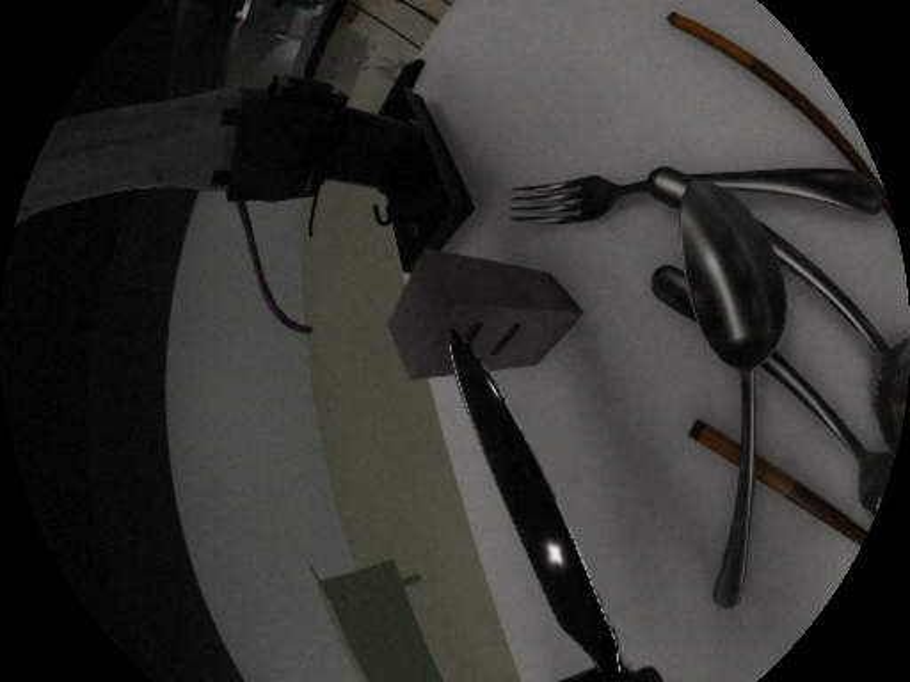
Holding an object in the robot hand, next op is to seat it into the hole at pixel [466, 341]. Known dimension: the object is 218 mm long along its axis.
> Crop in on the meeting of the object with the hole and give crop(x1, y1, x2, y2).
crop(300, 210, 580, 490)
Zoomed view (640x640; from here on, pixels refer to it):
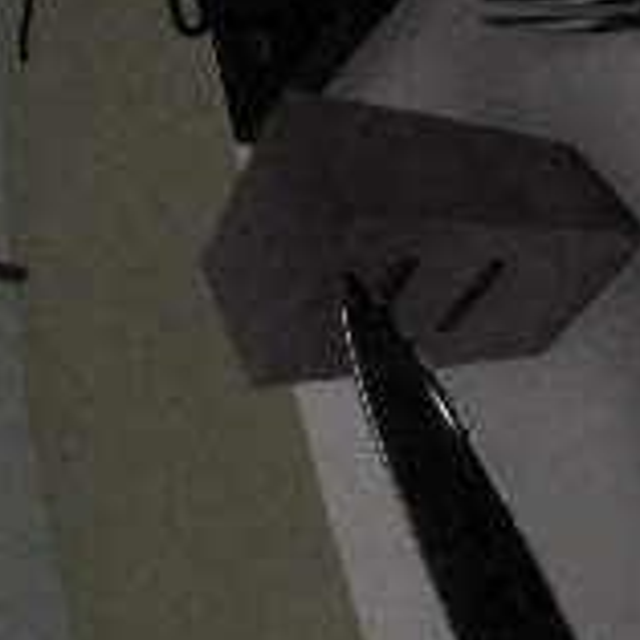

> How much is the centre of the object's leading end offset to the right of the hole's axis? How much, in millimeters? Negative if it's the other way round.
-3.7

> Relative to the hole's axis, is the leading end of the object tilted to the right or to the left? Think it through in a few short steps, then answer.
Leading end at [343, 278]
50 mm back along its center line: [492, 593]
If it were straight, that would be at [513, 586]
The difference has a component of 20.4 px to the left
At about 8.54 px/mm, that's 20.4 / 8.54 = 2.4 mm
Its back end leans asin(2.4 / 50) = 3° that way, so its leading end points to the right
Answer: Right

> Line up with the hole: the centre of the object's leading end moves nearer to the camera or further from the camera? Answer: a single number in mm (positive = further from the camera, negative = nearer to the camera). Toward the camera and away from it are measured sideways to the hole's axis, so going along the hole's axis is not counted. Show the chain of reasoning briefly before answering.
Leading end at [343, 278], hole at [382, 300]
Gap along the axis ≈ 5.2 mm
Pushed straight in, it lands at [329, 253]
Its miss has a component of 66.2 px nearer to the camera
Scale that way ≈ 3.3 px/mm
Offset = 66.2 / 3.3 = 20.1 mm
Answer: 20.1
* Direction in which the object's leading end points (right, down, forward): [-0.35, -0.74, 0.57]
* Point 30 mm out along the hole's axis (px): [464, 443]
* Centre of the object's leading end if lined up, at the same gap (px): [395, 322]
